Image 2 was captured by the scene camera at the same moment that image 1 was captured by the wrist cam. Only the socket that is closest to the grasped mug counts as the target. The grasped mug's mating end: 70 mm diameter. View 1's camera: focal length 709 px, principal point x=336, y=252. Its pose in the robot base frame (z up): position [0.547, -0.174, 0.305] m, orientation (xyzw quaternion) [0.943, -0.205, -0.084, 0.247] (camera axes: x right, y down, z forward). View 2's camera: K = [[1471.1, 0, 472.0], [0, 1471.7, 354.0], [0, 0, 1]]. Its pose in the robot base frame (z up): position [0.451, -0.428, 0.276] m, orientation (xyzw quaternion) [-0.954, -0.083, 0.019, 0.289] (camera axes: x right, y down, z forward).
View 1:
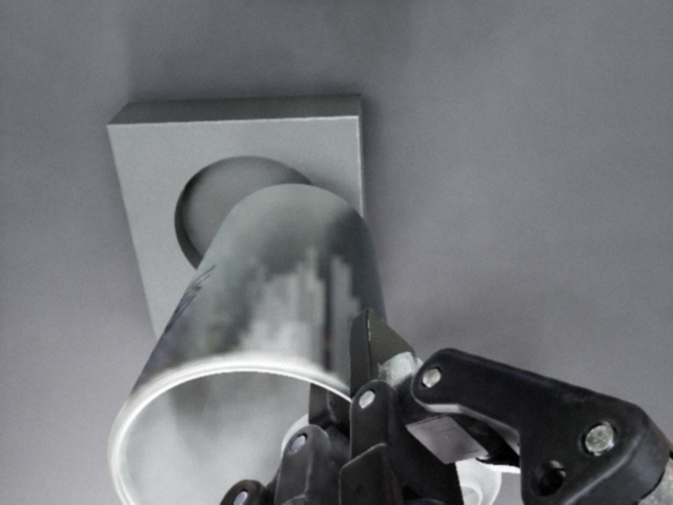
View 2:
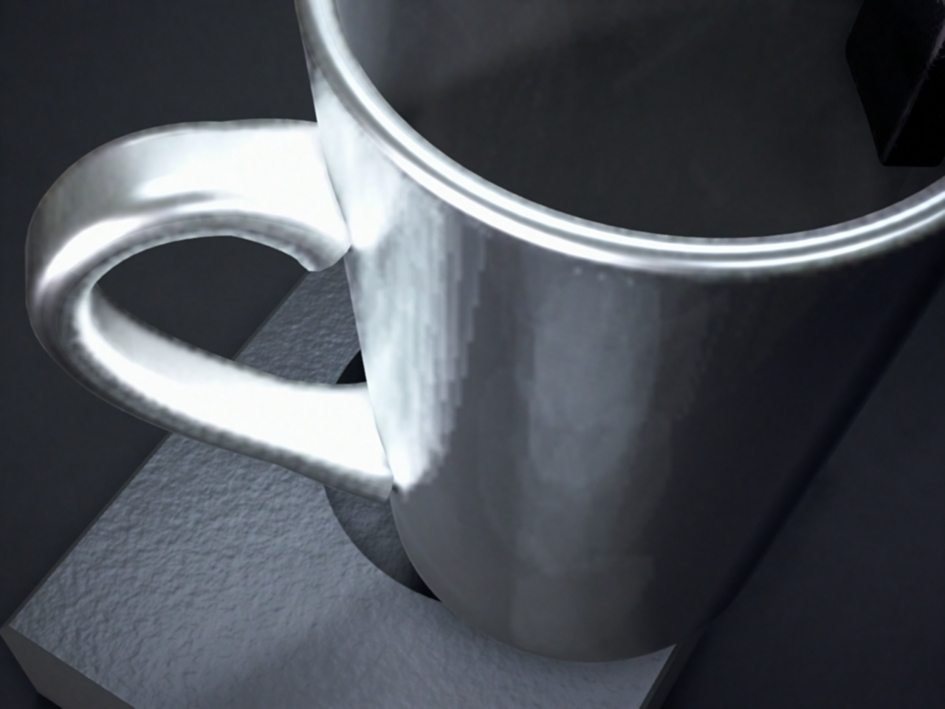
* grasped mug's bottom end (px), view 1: x=296, y=253
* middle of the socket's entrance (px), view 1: x=253, y=230
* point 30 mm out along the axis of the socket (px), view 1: x=242, y=265
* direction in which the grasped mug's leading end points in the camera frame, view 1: [0.04, -0.50, 0.86]
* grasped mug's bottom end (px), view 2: x=579, y=487
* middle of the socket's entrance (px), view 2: x=503, y=441
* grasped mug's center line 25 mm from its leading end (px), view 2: x=592, y=417
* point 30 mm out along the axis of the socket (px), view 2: x=507, y=355
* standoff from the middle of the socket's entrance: 10.6 mm
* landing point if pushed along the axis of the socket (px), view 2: x=575, y=514
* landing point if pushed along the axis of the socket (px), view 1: x=298, y=241

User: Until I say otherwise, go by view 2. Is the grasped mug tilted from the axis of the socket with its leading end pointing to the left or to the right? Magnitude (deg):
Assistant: 1.1° left

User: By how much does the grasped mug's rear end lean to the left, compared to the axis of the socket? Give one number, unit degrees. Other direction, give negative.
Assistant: -1.1

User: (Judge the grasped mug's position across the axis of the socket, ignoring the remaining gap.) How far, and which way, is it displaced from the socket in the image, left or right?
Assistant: 15.0 mm right

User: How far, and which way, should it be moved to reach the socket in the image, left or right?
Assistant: 15.0 mm left

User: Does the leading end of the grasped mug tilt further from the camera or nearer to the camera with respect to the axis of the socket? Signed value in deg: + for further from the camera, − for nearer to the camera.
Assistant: 0.7

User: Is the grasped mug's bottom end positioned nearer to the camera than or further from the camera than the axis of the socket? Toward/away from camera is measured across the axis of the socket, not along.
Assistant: nearer

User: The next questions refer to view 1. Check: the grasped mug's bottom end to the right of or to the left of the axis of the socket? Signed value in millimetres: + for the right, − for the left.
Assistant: 20.6

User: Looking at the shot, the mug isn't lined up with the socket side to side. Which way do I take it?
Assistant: Left
